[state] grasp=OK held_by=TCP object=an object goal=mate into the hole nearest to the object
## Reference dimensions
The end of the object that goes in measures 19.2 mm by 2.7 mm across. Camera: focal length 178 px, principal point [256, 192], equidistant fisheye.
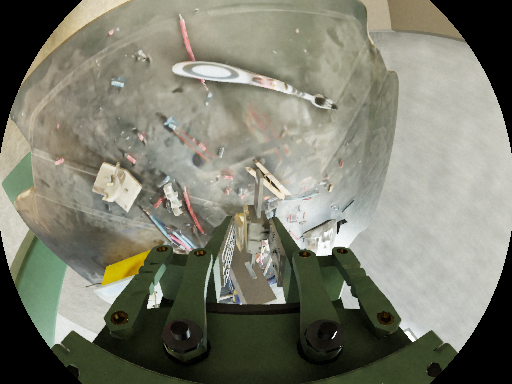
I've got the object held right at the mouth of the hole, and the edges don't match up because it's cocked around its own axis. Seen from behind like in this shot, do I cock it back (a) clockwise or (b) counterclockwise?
b

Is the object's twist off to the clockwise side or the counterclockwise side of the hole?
clockwise

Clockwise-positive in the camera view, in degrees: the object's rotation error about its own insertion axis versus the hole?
14°

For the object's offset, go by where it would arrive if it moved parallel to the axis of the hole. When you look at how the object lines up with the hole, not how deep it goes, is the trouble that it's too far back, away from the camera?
No

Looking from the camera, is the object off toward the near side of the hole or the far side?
Near side

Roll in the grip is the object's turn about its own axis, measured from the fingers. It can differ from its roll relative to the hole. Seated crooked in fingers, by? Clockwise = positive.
-9°

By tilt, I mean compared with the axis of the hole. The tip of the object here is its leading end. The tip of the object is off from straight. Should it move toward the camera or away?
away
